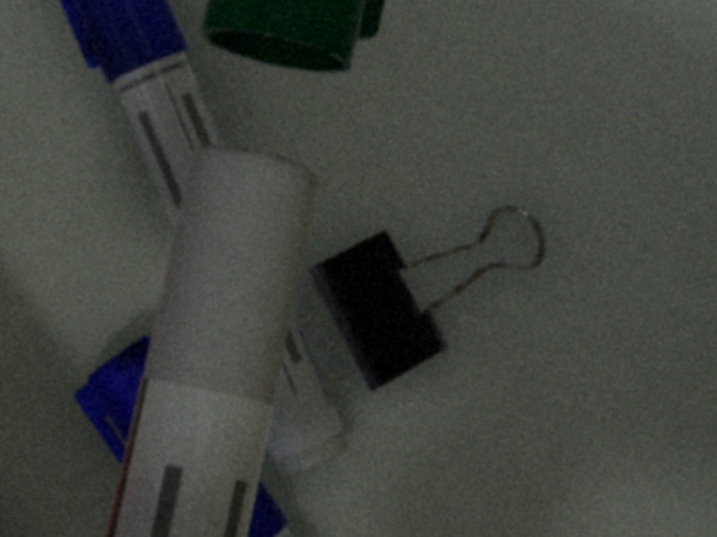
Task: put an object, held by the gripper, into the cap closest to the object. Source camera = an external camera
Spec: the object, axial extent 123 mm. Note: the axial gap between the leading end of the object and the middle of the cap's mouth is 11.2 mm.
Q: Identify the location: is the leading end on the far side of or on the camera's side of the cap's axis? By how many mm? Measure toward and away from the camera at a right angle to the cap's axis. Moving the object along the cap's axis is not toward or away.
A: 1.9 mm to the far side
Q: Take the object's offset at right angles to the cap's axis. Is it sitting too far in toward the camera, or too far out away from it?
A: Too far out away from it
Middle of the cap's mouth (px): (275, 51)
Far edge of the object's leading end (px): (254, 168)
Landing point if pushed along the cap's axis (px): (280, 55)
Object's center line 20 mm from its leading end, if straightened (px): (213, 352)
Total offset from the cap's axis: 2.0 mm
